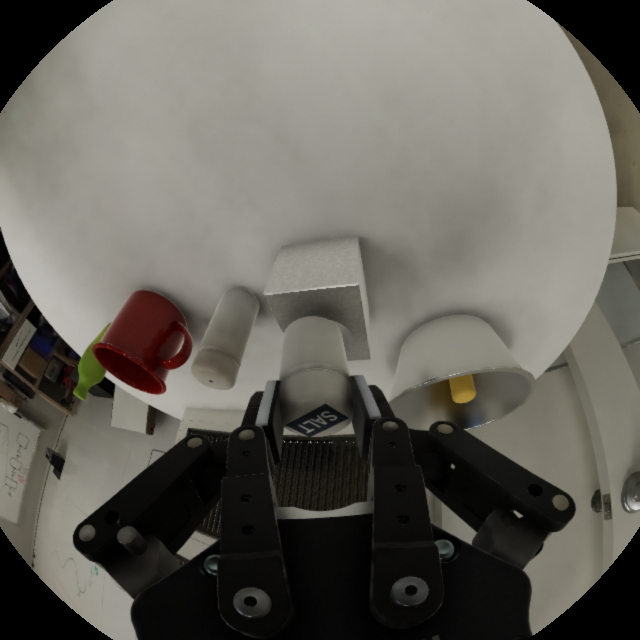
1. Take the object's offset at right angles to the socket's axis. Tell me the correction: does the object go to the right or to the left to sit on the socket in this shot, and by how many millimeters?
To the right, 7 millimeters

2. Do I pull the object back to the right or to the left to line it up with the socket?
right

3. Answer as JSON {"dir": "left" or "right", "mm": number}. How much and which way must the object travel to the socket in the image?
{"dir": "right", "mm": 7}

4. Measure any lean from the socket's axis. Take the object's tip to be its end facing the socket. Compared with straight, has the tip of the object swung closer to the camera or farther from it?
farther

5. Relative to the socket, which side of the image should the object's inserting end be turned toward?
Right

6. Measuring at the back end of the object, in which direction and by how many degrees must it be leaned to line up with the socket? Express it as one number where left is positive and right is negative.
+7.4°

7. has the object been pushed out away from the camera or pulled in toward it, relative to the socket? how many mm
pulled in toward the camera, 15 mm
